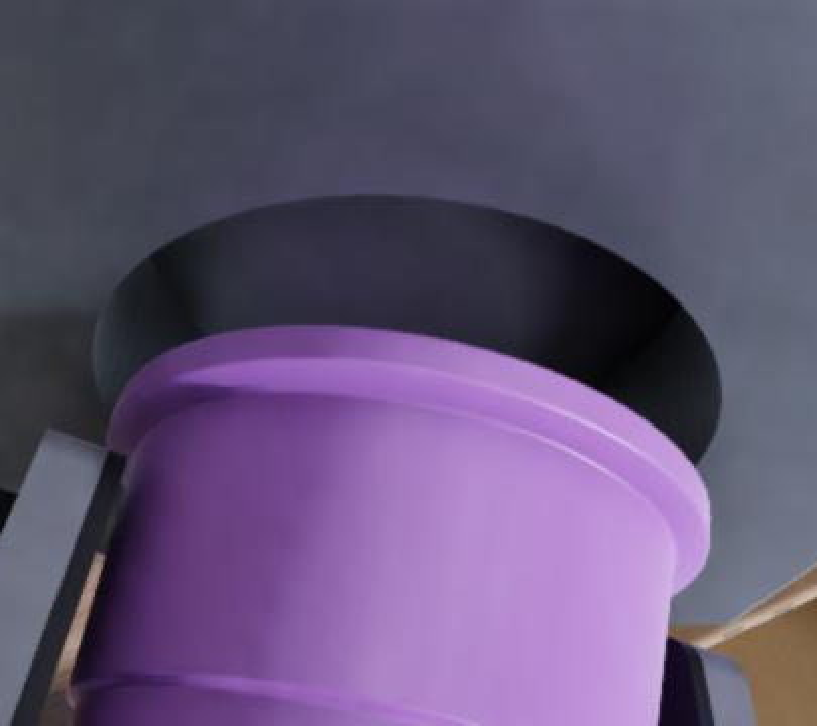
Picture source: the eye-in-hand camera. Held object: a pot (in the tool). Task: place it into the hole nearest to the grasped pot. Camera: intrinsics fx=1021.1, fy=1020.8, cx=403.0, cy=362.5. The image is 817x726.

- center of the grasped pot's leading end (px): [405, 491]
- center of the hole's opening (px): [402, 418]
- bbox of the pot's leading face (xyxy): [117, 323, 710, 600]
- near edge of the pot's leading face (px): [418, 331]
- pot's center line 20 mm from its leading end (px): [366, 694]
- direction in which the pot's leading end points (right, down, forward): [0.18, -0.84, 0.52]
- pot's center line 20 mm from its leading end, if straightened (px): [388, 691]
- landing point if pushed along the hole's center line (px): [409, 448]
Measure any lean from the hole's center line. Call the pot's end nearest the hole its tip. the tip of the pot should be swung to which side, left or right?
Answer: left
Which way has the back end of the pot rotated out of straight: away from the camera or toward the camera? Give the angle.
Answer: Away from the camera, 5°
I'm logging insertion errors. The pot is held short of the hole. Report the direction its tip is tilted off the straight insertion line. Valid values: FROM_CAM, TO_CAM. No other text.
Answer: TO_CAM
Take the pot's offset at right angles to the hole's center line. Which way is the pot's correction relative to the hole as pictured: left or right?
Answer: Left
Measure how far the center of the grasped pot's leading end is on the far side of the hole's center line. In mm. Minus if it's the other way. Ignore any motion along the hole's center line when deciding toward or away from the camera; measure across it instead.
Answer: 5.4
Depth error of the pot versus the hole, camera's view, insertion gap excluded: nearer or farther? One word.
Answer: farther
